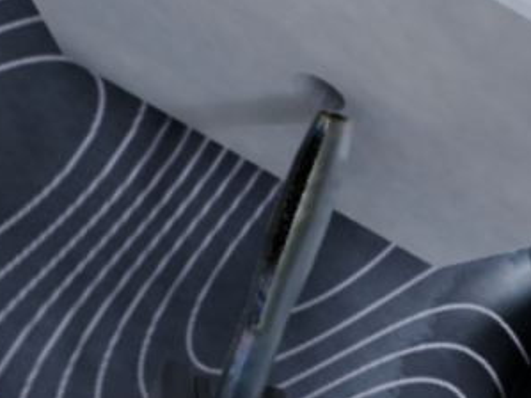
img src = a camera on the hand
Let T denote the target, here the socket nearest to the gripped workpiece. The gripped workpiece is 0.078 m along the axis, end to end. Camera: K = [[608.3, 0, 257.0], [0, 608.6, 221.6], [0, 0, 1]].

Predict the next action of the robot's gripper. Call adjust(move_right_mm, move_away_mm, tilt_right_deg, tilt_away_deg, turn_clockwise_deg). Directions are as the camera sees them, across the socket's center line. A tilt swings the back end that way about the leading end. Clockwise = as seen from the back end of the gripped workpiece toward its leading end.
adjust(-3.6, 0.8, -10, -14, 0)
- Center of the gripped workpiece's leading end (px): [336, 116]
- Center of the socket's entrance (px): [317, 91]
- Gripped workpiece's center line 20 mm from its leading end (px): [281, 265]
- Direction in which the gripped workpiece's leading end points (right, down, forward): [0.34, -0.94, -0.06]
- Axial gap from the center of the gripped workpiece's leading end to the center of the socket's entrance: 2 mm
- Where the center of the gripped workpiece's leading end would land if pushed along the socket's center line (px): [343, 103]
